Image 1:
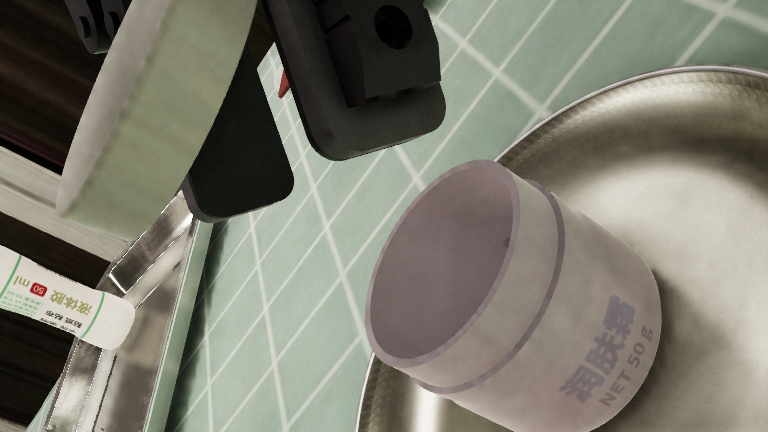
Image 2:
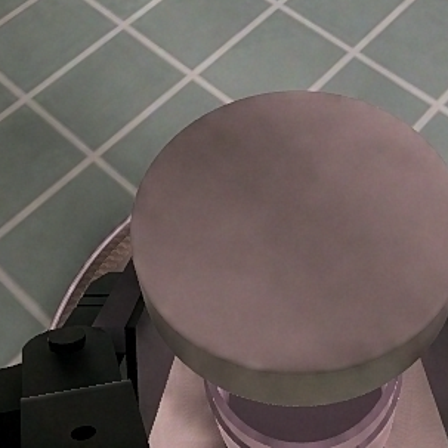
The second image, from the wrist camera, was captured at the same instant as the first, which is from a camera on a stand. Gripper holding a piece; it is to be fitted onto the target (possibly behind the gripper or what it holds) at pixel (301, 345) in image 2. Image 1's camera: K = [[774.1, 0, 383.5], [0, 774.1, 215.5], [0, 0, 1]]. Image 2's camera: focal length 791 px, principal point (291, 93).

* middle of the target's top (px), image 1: (434, 258)
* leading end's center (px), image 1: (186, 93)
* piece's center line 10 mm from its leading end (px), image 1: (128, 67)
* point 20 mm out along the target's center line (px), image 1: (354, 213)
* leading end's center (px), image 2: (298, 249)
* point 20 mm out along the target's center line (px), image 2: (300, 311)
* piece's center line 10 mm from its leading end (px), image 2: (298, 215)
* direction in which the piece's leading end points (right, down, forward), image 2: [0.01, 0.69, 0.73]
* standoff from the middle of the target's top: 56.8 mm
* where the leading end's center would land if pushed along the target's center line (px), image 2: (303, 364)
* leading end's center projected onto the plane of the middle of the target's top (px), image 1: (439, 239)
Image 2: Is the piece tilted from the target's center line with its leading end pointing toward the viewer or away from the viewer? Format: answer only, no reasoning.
toward
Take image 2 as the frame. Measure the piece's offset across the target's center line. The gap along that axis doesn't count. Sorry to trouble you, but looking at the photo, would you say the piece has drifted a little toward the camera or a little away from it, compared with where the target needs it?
toward
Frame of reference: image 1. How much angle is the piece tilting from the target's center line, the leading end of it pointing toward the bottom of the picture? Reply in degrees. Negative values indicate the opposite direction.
-5
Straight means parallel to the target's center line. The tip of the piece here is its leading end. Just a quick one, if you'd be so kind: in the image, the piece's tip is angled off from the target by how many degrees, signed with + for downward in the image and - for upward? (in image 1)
-5°
